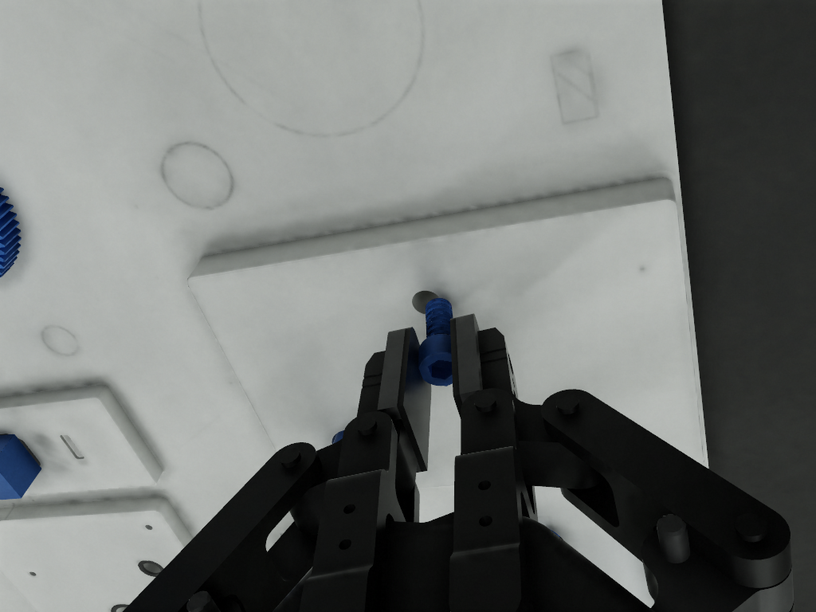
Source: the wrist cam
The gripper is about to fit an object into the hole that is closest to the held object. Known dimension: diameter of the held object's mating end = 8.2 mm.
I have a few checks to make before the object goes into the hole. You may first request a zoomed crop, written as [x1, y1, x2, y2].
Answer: [370, 260, 480, 370]
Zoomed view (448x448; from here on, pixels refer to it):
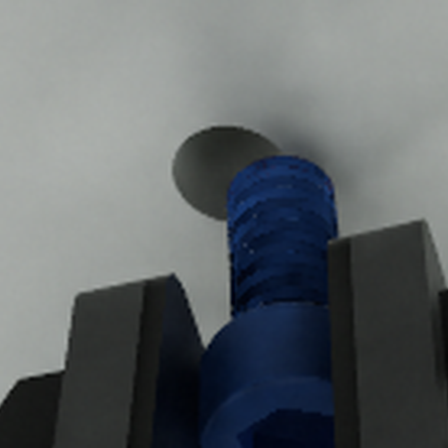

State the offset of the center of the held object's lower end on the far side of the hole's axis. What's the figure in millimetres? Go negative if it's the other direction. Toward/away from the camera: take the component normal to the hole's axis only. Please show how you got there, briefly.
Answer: Leading end at (280, 194), hole at (231, 175)
Gap along the axis ≈ 2.1 mm
Pushed straight in, it lands at (283, 177)
Its miss has a component of 9.5 px towards the camera
Scale that way ≈ 10.53 px/mm
Offset = 9.5 / 10.53 = 0.9 mm
So: -0.9

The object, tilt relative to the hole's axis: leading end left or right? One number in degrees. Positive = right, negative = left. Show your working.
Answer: Leading end at (280, 194)
20 mm back along its center line: (290, 368)
If it were straight, that would be at (243, 365)
The difference has a component of 46.2 px right
At about 14.32 px/mm, that's 46.2 / 14.32 = 3.2 mm
Its rear end leans asin(3.2 / 20) = 9° that way, so its leading end points left
So: -9

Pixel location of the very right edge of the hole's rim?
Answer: (289, 188)

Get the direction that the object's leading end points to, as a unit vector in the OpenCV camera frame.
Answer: [-0.01, -0.61, 0.80]

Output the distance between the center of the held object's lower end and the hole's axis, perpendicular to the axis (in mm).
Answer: 4.0
